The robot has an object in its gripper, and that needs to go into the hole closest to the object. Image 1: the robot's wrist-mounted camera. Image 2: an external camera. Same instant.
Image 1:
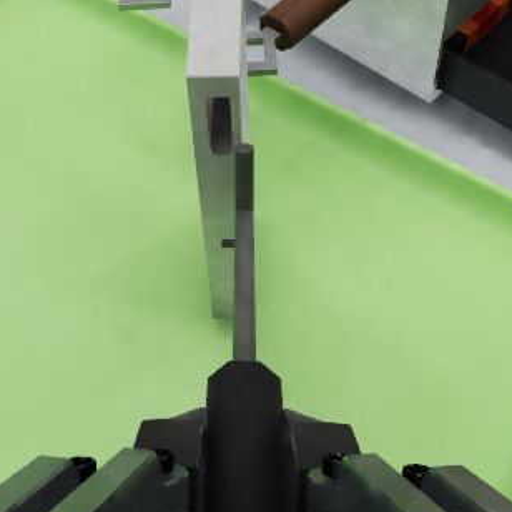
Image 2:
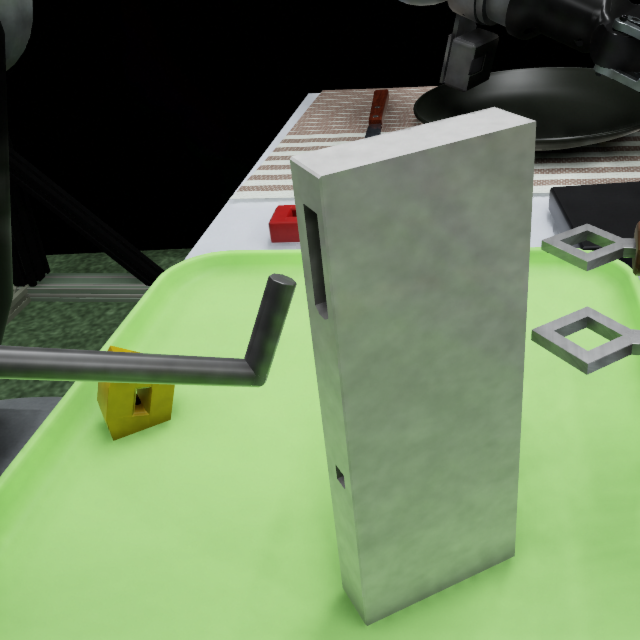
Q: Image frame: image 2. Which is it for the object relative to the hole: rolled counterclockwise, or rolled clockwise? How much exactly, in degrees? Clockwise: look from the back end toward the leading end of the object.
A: Clockwise, 1.4 degrees
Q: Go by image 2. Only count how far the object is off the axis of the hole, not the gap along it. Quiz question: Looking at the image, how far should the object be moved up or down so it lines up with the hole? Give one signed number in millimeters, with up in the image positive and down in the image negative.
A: +12.7 mm
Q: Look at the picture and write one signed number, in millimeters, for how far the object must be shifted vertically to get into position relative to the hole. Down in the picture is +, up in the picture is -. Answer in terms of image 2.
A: -12.7 mm
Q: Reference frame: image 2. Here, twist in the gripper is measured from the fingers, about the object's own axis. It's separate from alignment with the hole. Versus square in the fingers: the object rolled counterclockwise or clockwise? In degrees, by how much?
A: Counterclockwise, 1.1 degrees
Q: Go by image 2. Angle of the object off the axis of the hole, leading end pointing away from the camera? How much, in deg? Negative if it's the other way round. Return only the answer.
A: 14.6
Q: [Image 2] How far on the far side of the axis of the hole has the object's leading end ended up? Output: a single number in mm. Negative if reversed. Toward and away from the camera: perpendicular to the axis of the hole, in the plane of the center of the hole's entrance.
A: -1.8
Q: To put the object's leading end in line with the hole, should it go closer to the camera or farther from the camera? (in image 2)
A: Farther
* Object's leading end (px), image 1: (244, 180)
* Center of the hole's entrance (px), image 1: (219, 127)
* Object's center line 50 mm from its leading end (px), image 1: (244, 264)
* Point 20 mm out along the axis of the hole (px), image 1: (217, 175)
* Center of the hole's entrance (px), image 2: (316, 265)
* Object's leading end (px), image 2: (278, 334)
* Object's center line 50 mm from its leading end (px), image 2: (51, 316)
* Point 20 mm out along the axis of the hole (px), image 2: (236, 288)
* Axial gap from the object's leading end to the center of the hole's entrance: 14.3 mm
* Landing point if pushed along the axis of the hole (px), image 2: (334, 315)
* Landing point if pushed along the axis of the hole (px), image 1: (245, 146)
